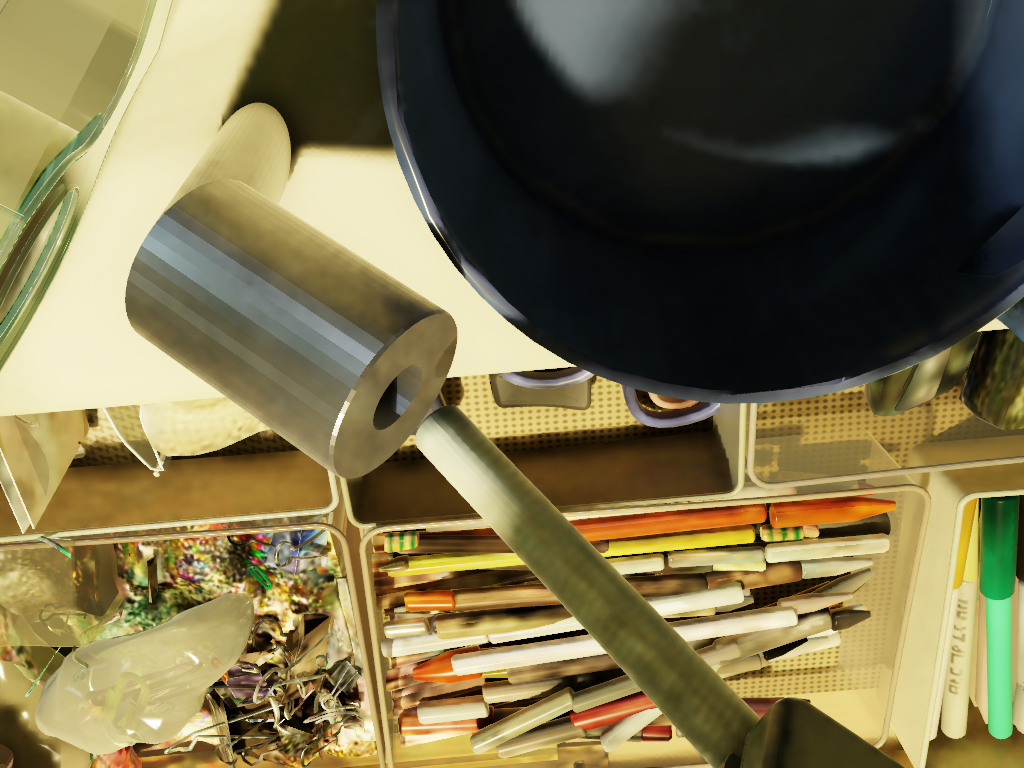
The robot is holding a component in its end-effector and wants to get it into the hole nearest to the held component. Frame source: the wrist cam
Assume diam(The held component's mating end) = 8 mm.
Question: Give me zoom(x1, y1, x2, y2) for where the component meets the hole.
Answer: zoom(370, 320, 640, 590)
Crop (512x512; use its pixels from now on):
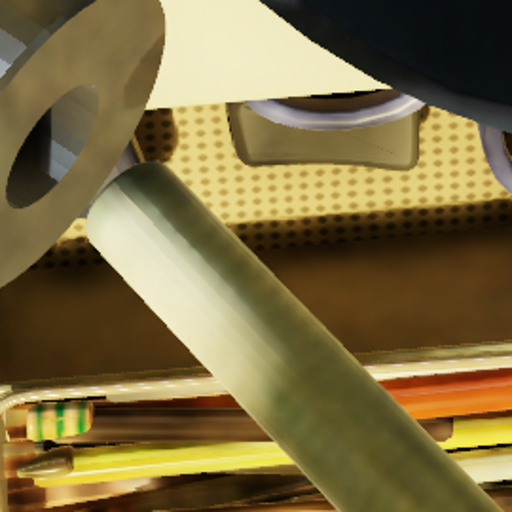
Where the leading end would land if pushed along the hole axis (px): [64, 158]
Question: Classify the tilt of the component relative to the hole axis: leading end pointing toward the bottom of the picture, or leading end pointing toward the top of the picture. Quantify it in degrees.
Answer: 11° up
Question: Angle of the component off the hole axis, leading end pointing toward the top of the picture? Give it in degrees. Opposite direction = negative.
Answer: 11
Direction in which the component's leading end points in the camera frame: [-0.63, -0.62, 0.46]
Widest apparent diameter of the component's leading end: 108 px
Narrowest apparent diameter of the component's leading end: 52 px
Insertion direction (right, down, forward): [-0.80, -0.52, 0.29]
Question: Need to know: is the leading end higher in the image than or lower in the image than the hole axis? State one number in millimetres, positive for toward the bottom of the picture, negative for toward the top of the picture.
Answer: 0
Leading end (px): [125, 199]
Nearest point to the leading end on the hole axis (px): [115, 188]
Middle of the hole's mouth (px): [53, 146]
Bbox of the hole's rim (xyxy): [5, 84, 99, 208]
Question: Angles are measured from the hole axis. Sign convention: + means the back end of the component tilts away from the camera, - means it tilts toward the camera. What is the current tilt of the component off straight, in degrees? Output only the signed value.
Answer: -10
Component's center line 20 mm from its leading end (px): [299, 382]
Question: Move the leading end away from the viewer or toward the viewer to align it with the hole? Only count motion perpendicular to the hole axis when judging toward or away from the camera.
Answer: Toward
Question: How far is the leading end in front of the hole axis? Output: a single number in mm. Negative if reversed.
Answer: -3
